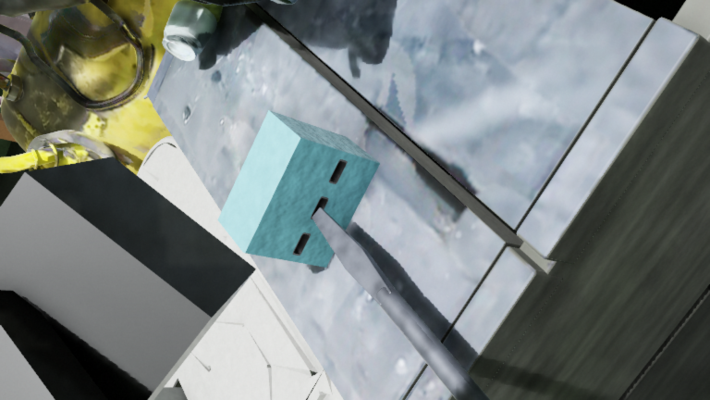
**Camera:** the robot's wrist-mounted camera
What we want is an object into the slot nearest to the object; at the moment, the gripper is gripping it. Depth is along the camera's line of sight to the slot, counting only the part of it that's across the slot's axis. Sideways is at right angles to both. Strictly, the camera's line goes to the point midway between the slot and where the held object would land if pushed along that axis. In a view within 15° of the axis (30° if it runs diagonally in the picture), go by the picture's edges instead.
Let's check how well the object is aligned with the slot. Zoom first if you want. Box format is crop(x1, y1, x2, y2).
crop(270, 160, 370, 260)
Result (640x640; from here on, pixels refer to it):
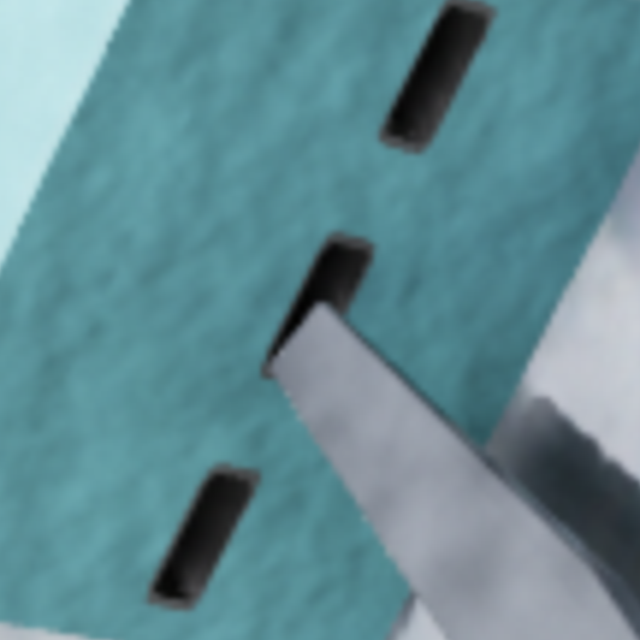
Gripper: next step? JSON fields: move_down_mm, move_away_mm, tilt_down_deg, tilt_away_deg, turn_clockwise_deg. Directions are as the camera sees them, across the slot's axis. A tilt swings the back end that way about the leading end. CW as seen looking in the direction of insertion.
{"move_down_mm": -1.8, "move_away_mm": 2.4, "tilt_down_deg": -4, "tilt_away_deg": 0, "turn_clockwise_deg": -13}
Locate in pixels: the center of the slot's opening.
(318, 309)
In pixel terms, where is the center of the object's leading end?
(298, 334)
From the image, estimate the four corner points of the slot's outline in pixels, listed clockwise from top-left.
(327, 240), (373, 252), (309, 377), (263, 366)
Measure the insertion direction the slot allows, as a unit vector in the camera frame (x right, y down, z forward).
[-0.52, -0.47, 0.71]
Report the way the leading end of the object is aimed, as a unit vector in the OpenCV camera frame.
[-0.48, -0.51, 0.71]
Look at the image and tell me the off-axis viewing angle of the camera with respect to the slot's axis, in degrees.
42.8
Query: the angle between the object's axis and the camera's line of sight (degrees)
43.2
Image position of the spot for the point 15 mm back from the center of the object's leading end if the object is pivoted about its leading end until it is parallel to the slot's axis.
(432, 468)
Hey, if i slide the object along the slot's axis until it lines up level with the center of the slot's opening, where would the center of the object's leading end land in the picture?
(273, 310)
